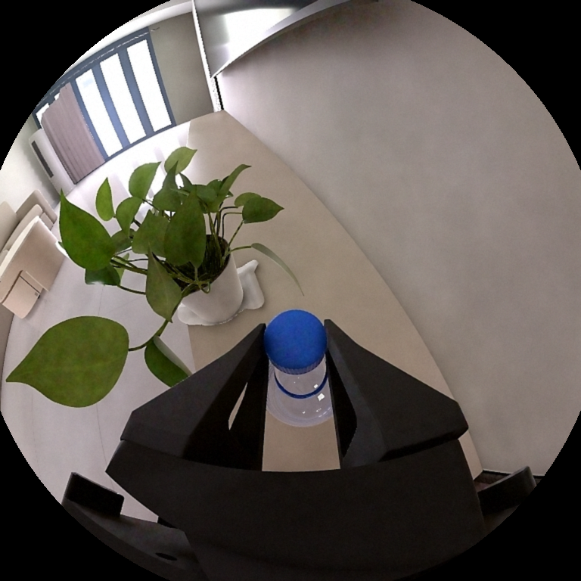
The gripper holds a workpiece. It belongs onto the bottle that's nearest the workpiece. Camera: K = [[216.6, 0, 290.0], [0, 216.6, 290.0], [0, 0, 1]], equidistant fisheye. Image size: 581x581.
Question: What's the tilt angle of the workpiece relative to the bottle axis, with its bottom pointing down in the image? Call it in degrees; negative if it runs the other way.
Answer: -1
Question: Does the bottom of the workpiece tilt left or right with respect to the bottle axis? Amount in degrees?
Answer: 0 degrees
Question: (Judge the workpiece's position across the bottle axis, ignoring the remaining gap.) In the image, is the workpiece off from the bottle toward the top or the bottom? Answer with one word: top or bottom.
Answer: top
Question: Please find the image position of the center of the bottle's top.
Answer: (300,367)
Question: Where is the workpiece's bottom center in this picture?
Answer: (296,345)
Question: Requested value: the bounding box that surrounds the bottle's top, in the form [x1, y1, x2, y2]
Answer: [274, 343, 325, 393]
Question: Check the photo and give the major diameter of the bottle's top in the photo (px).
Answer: 51
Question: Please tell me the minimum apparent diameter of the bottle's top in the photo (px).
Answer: 48
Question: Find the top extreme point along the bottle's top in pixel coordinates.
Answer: (299,343)
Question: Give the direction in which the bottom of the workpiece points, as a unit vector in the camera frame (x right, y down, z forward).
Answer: [0.07, 0.52, 0.85]
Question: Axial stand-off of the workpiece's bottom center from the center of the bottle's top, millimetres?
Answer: Hard to tell when looking along the axis: about 0 to 11 mm. A side view would help.
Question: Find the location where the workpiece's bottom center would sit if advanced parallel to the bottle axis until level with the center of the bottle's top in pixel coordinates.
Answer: (296,348)
